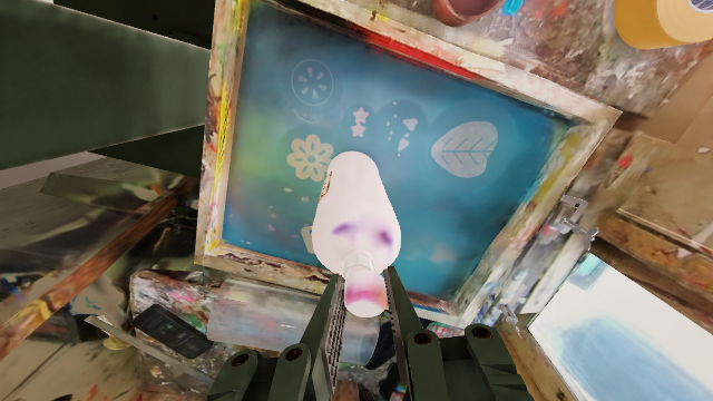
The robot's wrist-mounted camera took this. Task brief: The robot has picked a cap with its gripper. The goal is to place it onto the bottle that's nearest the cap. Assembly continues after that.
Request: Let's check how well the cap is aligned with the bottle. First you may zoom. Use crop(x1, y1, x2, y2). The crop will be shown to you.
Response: crop(290, 230, 410, 350)
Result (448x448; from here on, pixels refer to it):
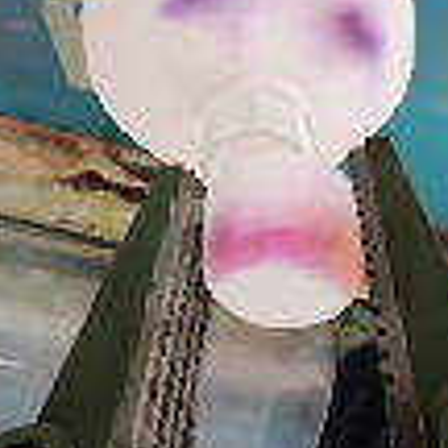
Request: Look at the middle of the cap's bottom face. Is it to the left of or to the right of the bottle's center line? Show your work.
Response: Leading end at [281, 207], bottle at [256, 173]
Gap along the axis ≈ 14.5 mm
Pushed straight on, it lands at [277, 153]
Its miss has a component of 22.5 px right
Scale that way ≈ 5.09 px/mm
Offset = 22.5 / 5.09 = 4.4 mm
So: Right
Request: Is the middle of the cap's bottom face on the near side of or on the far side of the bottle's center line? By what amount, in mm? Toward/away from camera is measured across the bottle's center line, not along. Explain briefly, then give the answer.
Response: Leading end at [281, 207], bottle at [256, 173]
Gap along the axis ≈ 14.5 mm
Pushed straight on, it lands at [277, 153]
Its miss has a component of 19.2 px to the near side
Scale that way ≈ 4.01 px/mm
Offset = 19.2 / 4.01 = 4.8 mm
So: Near side, 4.8 mm
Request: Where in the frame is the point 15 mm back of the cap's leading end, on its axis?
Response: [285, 275]
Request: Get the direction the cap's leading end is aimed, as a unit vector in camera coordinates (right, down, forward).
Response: [-0.01, -0.44, 0.90]
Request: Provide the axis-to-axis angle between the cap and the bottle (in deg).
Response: 2°
